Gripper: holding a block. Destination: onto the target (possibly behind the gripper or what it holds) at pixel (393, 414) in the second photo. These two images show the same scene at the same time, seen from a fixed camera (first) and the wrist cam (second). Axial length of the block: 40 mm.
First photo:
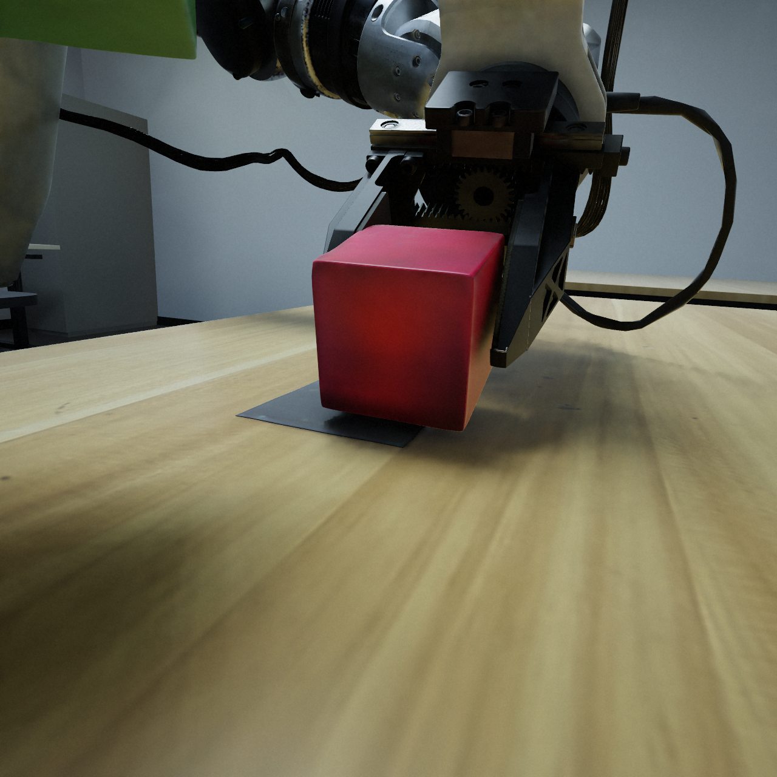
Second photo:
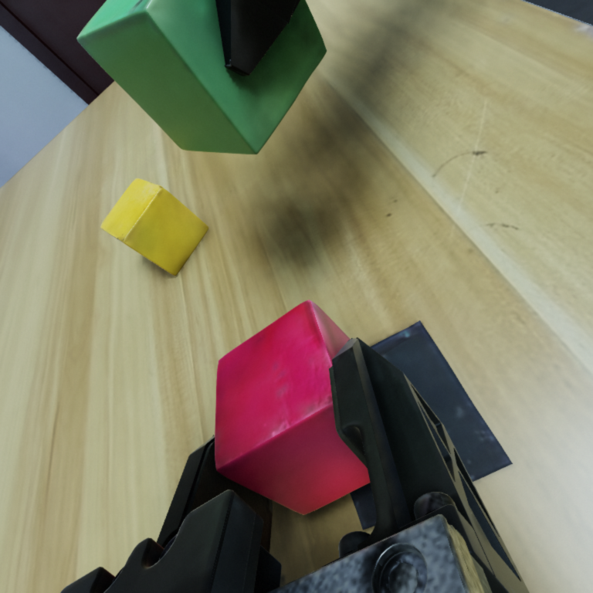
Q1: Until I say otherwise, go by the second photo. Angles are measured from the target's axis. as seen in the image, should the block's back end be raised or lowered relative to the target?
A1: it should be lowered.
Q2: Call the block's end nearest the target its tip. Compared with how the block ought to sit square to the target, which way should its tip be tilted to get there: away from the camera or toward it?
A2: Away from the camera
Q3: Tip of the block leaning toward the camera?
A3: Yes
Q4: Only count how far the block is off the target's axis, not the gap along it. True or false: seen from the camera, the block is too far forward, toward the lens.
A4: False
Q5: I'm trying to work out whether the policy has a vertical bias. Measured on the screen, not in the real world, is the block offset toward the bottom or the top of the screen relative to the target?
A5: Bottom
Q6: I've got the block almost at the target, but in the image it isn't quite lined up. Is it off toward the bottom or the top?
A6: bottom
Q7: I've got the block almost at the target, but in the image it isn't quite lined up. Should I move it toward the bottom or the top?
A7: top
